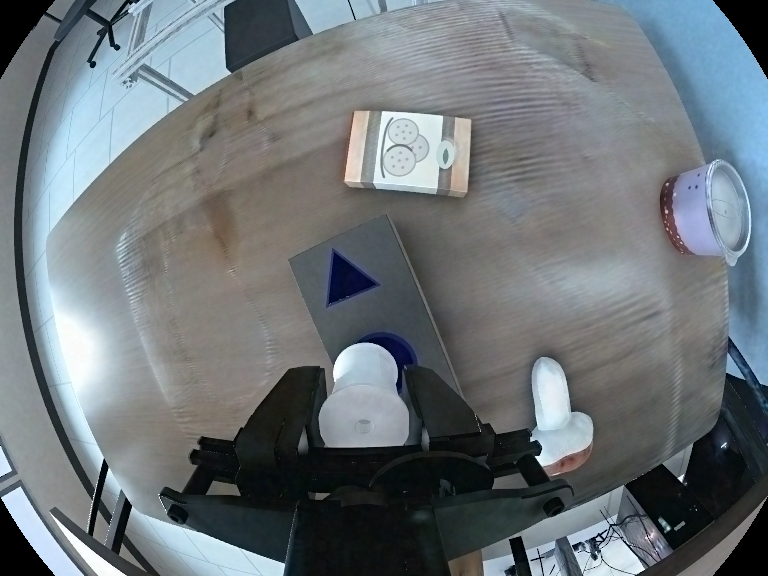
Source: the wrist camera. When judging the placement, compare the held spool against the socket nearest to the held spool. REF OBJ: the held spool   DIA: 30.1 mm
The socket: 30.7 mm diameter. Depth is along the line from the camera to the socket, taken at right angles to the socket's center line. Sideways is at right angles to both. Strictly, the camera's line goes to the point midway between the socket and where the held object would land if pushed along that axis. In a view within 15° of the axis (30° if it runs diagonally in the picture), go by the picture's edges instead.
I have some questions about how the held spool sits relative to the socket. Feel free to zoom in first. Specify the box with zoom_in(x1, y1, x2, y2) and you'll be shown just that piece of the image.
zoom_in(280, 280, 460, 460)
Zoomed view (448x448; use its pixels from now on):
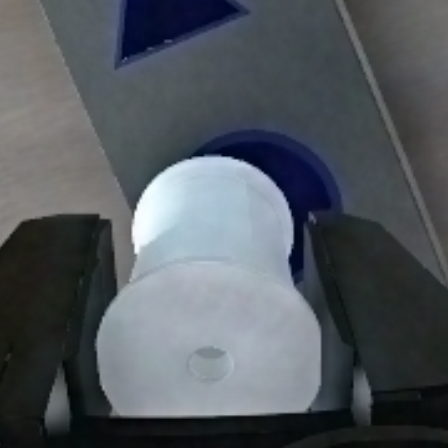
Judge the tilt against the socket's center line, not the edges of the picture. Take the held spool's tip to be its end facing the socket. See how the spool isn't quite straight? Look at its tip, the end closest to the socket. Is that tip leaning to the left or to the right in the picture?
Left
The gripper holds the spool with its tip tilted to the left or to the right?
The tip is tilted to the left.
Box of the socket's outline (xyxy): [181, 141, 331, 281]
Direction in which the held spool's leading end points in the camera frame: [-0.05, -0.09, 0.99]
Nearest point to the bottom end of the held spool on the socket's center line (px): (247, 234)
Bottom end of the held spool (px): (213, 231)
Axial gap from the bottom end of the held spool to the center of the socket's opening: 11.9 mm
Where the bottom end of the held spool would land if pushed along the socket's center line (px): (223, 210)
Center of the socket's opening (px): (255, 213)
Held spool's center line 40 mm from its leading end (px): (210, 332)
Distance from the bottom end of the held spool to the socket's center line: 6.6 mm
